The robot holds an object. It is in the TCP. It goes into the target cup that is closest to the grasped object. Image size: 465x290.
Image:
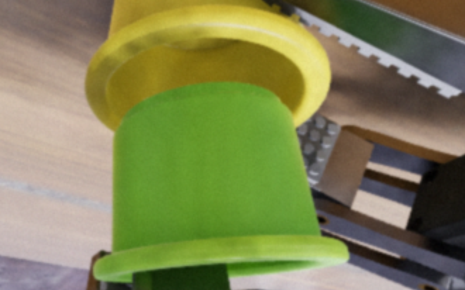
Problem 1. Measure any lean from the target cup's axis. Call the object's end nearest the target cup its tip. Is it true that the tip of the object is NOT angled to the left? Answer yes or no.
no

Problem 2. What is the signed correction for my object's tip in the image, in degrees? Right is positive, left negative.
6°

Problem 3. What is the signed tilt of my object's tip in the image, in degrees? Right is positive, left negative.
-6°

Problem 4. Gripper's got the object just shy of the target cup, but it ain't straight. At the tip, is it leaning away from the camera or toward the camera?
Toward
